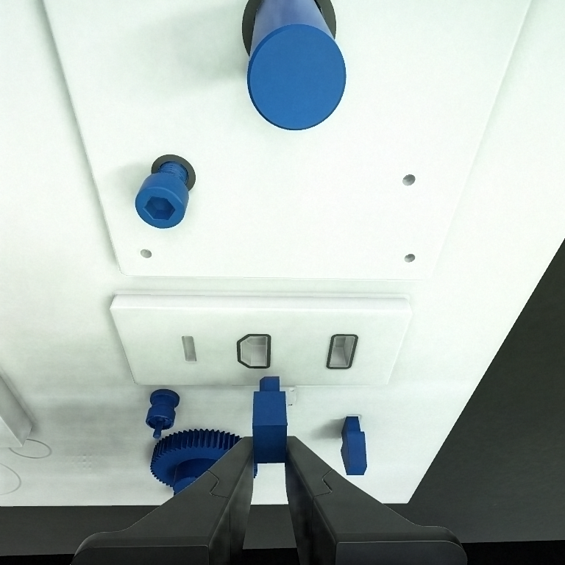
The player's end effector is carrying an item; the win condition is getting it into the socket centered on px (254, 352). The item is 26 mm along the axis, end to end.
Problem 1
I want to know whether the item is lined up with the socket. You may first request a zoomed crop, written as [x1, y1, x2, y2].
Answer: [190, 330, 370, 510]
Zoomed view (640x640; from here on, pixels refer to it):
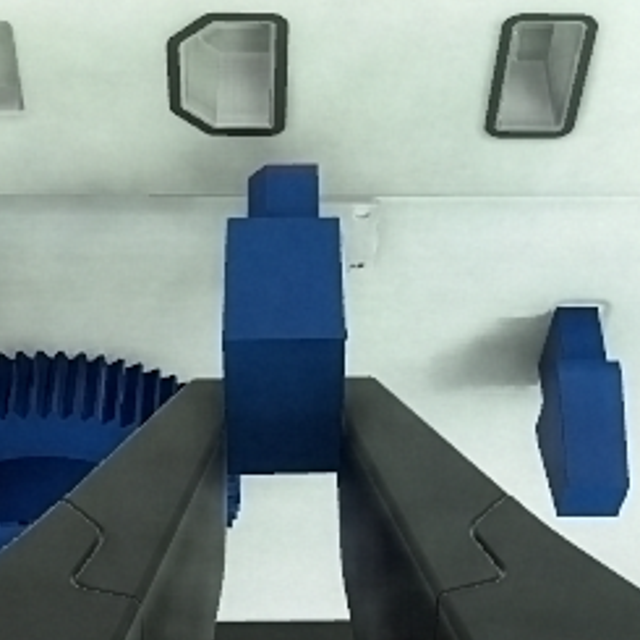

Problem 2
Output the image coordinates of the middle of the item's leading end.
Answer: [282, 216]

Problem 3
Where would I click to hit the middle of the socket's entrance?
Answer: [229, 78]

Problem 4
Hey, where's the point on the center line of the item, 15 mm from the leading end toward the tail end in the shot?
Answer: [283, 320]

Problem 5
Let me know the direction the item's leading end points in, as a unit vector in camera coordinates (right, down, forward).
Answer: [-0.03, -0.52, 0.85]

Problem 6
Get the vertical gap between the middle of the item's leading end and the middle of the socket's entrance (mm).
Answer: 12.7

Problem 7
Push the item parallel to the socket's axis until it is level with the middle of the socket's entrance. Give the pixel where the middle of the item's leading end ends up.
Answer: [283, 128]

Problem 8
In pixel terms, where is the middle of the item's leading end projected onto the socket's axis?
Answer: [226, 167]

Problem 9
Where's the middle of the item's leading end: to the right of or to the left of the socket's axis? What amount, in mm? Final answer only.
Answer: 6.5 mm right

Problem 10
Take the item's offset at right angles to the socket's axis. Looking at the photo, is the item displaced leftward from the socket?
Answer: No

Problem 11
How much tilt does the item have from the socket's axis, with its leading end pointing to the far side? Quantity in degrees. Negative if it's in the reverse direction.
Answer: 10

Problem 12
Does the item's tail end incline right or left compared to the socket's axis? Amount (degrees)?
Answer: 0°

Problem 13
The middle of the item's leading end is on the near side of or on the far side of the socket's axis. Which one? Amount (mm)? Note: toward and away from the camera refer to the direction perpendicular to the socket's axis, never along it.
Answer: 9.4 mm to the far side

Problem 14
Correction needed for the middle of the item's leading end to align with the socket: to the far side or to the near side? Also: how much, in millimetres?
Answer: 9.4 mm to the near side
